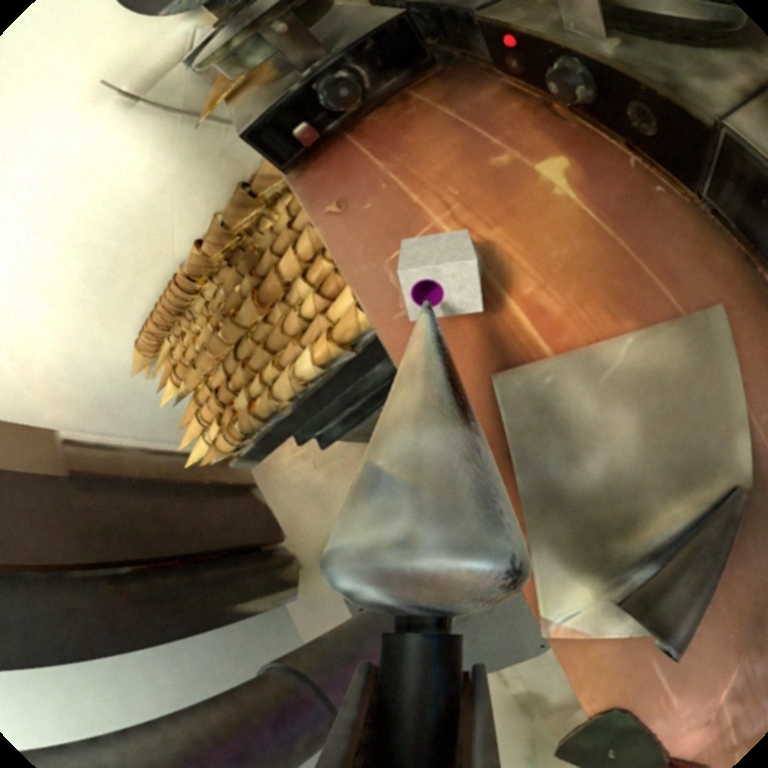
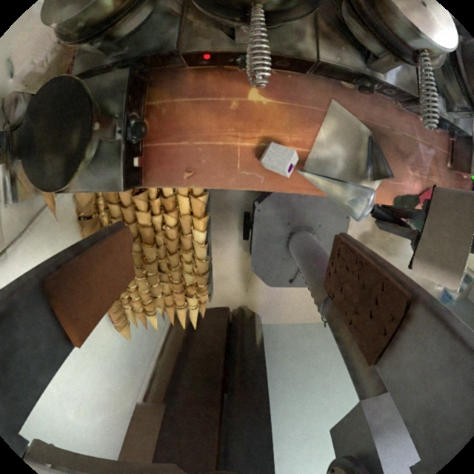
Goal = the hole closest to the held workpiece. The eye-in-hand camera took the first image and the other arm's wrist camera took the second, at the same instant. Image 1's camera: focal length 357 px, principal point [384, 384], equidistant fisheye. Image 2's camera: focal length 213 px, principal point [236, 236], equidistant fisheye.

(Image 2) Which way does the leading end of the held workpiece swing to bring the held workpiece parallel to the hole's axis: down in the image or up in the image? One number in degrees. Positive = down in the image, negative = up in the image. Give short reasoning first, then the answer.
Leading end at [296, 170]
50 mm back along its center line: [320, 181]
If it were straight, that would be at [320, 180]
The difference has a component of 1.0 px down in the image
At about 0.55 px/mm, that's 1.0 / 0.55 = 1.8 mm
Its back end leans asin(1.8 / 50) = 2° that way, so its leading end points up in the image
Answer: 2
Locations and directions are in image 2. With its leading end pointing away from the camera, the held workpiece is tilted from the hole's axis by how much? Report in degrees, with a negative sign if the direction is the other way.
-5
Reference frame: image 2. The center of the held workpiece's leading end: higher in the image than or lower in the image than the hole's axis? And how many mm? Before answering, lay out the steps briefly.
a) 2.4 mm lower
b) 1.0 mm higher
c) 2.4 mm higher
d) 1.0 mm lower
Leading end at [296, 170], hole at [290, 168]
Gap along the axis ≈ 13.2 mm
Pushed straight in, it lands at [290, 167]
Its miss has a component of 0.5 px up in the image
Scale that way ≈ 0.52 px/mm
Offset = 0.5 / 0.52 = 1.0 mm
Answer: b
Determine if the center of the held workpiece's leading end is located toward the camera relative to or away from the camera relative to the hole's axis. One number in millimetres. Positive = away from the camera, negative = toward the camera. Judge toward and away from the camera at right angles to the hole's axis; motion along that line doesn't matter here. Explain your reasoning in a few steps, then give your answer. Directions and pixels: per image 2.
Image 2: leading end at [296, 170], hole at [290, 168]
Image 1: leading end at [426, 301], hole at [427, 293]
Let g be the gap along the axis, d the offset away from image 2's camera, and s the offset downward in image 2
s ≈ -0.9 mm
In image 2 it looks 11.7 mm out along the axis: 0.94 g + 0.33 d = 11.7
In image 1 it looks 4.3 mm out along the axis: 0.49 g + 0.77 d + 0.41 s = 4.3
Solving: g = 13.3 mm, d = -2.4 mm
Answer: -2.4
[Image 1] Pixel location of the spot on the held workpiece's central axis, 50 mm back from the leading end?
[428, 366]
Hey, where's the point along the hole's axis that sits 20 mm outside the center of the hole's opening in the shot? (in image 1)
[427, 311]
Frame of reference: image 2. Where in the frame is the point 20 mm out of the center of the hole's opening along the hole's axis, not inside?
[299, 171]
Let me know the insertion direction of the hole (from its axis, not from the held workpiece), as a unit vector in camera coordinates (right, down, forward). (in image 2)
[-0.79, -0.47, 0.41]
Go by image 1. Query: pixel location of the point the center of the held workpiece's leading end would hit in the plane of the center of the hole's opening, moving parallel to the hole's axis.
[426, 289]
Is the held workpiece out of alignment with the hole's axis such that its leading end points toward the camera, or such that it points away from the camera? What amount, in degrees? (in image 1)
Toward, 5 deg
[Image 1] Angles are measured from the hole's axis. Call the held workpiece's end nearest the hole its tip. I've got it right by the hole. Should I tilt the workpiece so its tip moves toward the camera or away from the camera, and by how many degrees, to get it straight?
Tip away from the camera, 5°
